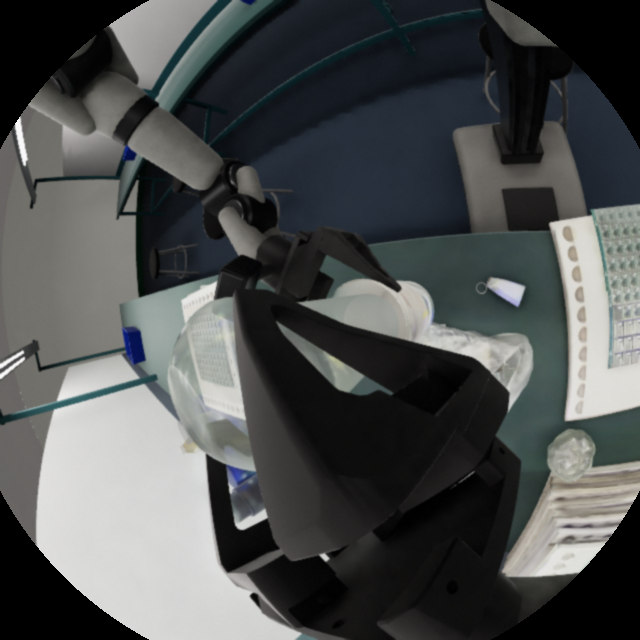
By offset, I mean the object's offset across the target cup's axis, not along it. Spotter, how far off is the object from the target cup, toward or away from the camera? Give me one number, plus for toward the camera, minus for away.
+12.6 mm
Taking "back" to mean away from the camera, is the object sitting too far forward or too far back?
too far forward
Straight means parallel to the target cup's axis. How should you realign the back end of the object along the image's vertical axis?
Tilt it up
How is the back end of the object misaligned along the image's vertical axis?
Tilted down
